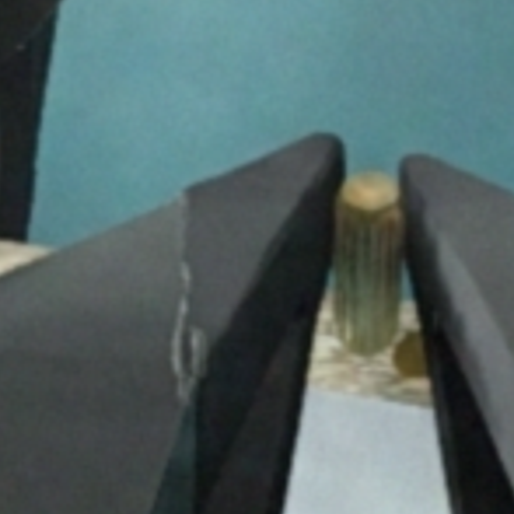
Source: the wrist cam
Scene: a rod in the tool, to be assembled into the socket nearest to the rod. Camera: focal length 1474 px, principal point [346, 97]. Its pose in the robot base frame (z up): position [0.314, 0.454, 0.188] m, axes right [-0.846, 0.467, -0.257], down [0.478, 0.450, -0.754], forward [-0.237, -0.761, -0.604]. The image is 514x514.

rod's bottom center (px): [365, 339]
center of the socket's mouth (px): [423, 353]
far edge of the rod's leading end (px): [358, 316]
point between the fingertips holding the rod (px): [371, 179]
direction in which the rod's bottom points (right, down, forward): [-0.02, 0.76, 0.65]
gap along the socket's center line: 6.3 mm
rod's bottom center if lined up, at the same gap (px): [412, 319]
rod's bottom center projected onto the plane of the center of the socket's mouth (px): [378, 373]
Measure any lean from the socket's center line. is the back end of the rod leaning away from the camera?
no
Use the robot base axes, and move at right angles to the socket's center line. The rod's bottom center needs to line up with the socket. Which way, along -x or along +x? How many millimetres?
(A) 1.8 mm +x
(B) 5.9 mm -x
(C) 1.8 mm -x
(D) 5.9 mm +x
B
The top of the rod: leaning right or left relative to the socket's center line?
right
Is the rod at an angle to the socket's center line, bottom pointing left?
yes
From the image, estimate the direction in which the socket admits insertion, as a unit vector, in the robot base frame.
[0.00, 0.00, -1.00]
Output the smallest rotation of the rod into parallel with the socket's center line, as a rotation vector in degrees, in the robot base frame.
[9, 13, 0]
